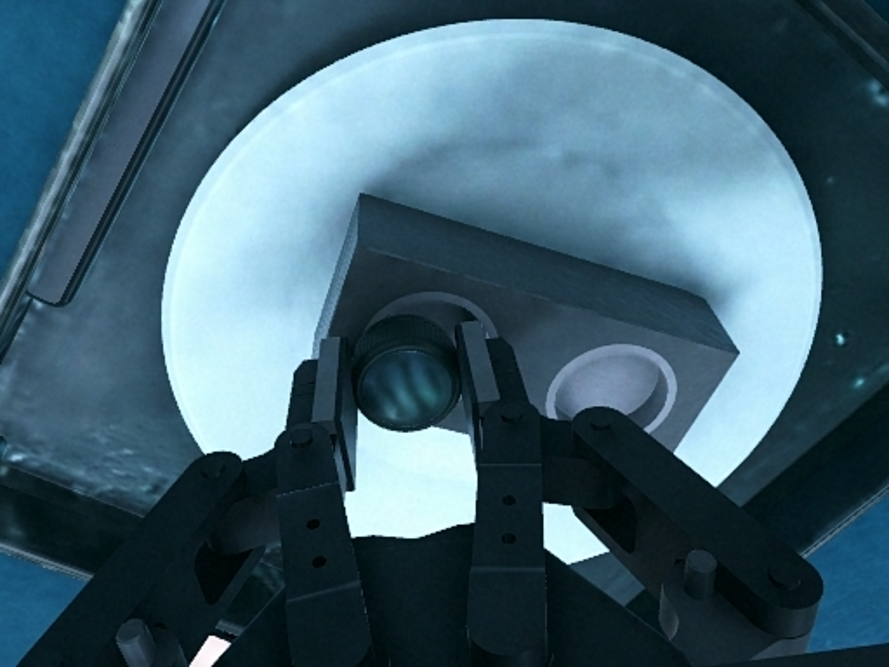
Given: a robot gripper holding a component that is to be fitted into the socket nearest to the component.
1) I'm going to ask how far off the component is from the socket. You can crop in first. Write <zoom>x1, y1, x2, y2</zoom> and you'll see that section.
<zoom>280, 190, 550, 460</zoom>
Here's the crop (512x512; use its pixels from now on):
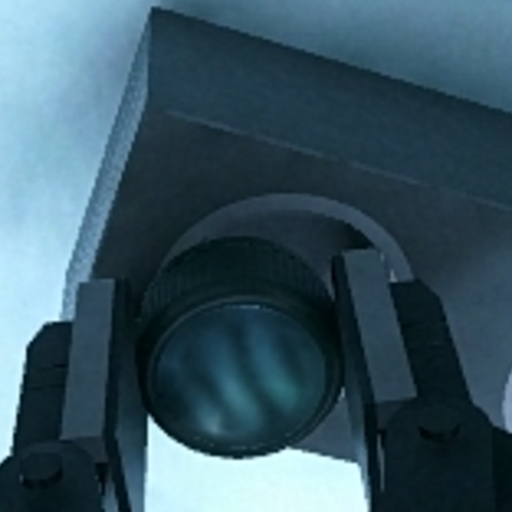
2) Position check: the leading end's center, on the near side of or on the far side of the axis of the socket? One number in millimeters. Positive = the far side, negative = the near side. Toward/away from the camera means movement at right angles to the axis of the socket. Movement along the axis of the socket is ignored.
-1.8
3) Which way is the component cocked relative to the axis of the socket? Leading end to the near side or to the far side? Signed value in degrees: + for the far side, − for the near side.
+5
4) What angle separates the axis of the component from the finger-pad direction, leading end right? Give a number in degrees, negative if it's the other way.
0
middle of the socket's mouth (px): (284, 307)
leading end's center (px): (237, 321)
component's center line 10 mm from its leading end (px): (240, 357)
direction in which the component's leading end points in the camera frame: [-0.08, -0.48, 0.88]
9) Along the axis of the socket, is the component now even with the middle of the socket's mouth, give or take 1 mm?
no
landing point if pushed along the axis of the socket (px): (237, 300)
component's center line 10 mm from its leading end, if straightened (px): (239, 362)
